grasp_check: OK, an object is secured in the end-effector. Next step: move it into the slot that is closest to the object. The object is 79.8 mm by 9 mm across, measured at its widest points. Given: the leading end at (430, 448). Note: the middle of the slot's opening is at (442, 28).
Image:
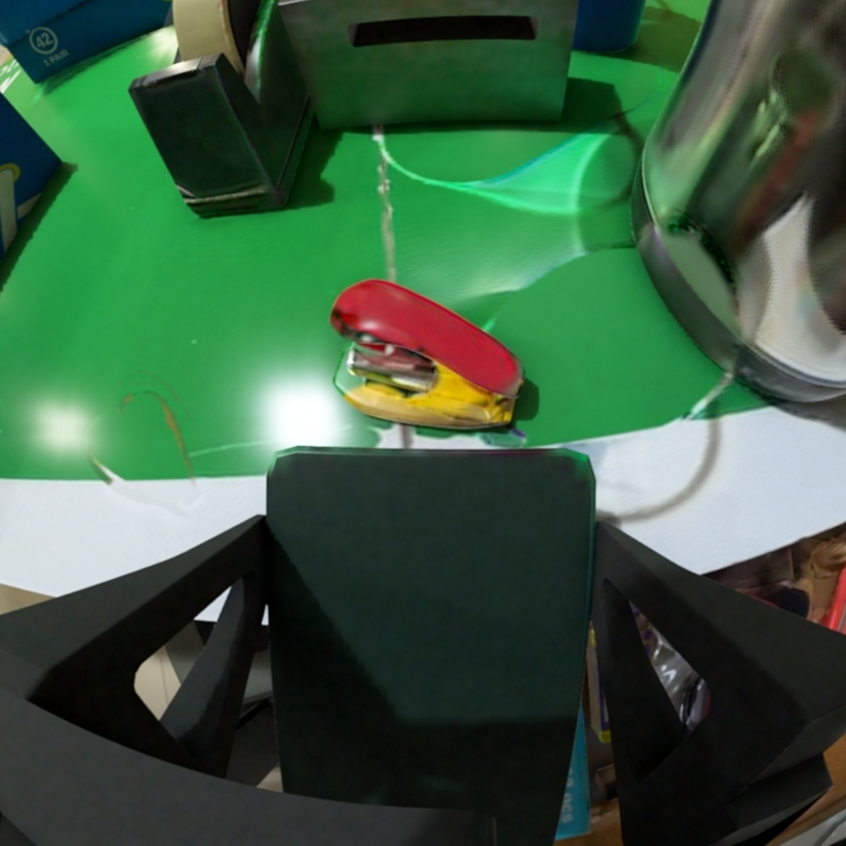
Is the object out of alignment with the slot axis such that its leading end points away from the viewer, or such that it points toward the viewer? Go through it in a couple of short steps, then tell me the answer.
If it were straight, the object would be seen about 80° from end-on
It's seen about 90° from end-on
Its tail end leans 90 - 80 = 10° away from the viewer, so its leading end points toward the viewer
Answer: toward

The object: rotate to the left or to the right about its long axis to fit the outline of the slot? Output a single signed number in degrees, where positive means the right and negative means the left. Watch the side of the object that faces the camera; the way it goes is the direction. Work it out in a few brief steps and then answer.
Across its leading end, its midline runs from (283, 444) to (579, 447)
Matched to the slot, that would run from (286, 444) to (581, 447)
So it's rolled about 3° to the right
Answer: -3

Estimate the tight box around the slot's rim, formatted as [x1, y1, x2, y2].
[345, 16, 538, 48]

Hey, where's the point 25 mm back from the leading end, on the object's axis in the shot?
(429, 551)

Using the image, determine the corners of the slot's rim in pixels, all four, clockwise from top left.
(345, 24), (538, 16), (536, 40), (351, 48)

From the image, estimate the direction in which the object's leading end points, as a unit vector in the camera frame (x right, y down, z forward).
[0.01, -0.98, 0.18]

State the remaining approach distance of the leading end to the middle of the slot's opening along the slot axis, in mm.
177.5 mm

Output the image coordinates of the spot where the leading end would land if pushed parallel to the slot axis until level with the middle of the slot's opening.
(436, 28)

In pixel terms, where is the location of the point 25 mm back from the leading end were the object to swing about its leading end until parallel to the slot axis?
(427, 553)
